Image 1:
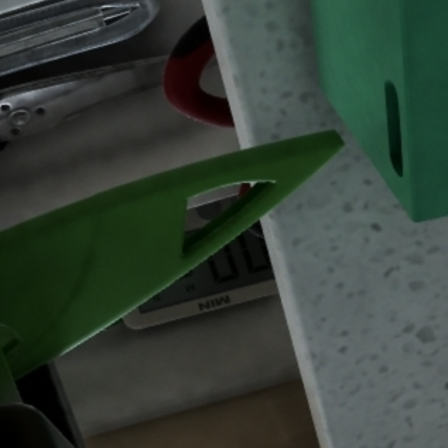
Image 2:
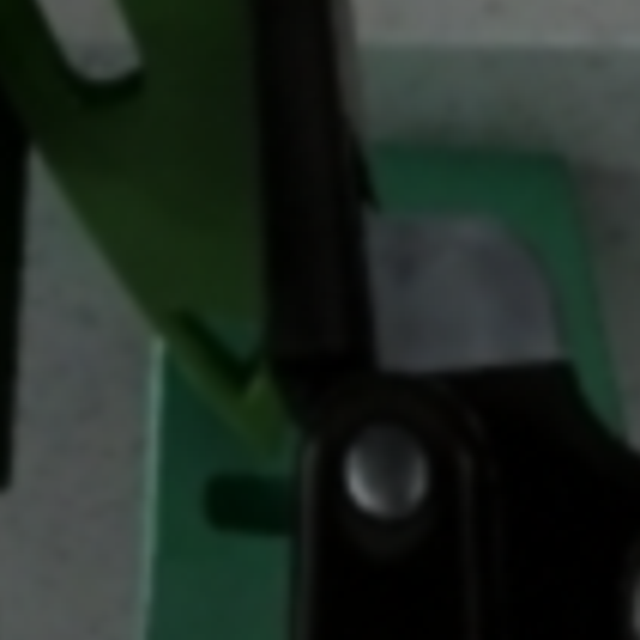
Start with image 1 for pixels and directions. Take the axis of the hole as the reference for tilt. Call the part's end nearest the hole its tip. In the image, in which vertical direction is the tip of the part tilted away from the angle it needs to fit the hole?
Up

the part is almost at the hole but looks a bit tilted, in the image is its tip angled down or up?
its tip is angled up.

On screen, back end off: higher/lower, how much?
Lower, 14°

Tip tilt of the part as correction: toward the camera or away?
As correction, the tip should be tilted 3° away from the camera.

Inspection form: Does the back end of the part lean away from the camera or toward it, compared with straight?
The back end leans 3° away from the camera.

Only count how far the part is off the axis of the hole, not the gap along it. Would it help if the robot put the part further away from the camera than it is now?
No

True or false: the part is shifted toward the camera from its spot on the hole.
False

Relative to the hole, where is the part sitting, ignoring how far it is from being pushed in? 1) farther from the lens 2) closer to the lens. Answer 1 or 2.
1
